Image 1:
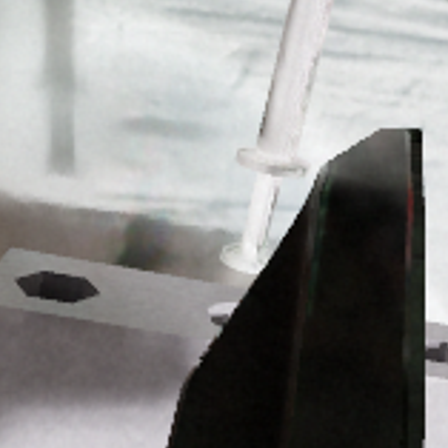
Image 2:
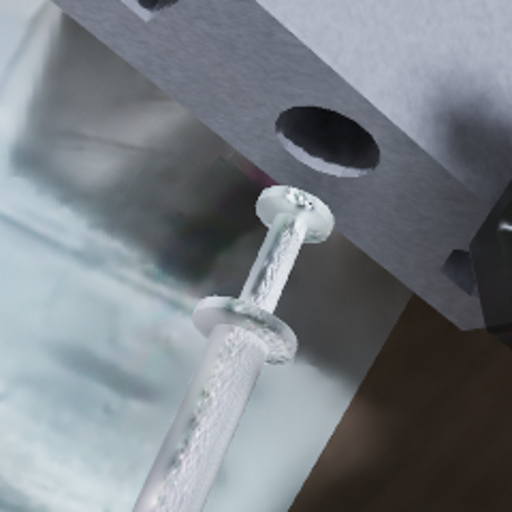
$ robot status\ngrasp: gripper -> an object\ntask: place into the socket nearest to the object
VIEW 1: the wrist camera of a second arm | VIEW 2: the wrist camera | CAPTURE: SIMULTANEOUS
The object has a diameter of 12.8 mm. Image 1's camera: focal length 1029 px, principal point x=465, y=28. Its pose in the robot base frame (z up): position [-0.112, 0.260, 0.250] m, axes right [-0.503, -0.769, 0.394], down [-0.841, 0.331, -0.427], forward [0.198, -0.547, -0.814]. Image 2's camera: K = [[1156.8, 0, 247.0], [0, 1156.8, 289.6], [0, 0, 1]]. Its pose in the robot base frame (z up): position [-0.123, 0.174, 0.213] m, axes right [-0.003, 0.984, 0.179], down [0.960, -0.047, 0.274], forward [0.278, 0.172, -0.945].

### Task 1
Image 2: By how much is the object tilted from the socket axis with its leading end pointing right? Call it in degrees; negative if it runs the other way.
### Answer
0

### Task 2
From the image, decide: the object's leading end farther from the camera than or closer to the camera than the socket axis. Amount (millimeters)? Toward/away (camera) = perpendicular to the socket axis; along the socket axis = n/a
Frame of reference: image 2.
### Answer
farther, 3.9 mm

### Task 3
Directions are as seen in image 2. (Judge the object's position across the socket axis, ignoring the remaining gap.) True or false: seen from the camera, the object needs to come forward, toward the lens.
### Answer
True
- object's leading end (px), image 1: x=249, y=262
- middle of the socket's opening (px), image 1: x=248, y=319
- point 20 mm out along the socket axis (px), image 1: x=274, y=205
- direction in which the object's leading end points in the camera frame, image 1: [-0.24, 0.97, 0.07]
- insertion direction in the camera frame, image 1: [-0.24, 0.97, 0.06]
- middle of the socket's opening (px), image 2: x=327, y=142
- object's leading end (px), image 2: x=296, y=210
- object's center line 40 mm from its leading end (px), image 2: x=171, y=499
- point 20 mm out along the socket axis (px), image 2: x=269, y=274
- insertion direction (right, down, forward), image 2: [0.37, -0.83, 0.41]
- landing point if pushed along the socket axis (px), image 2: x=319, y=157
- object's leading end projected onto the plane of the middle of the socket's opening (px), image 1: x=238, y=309
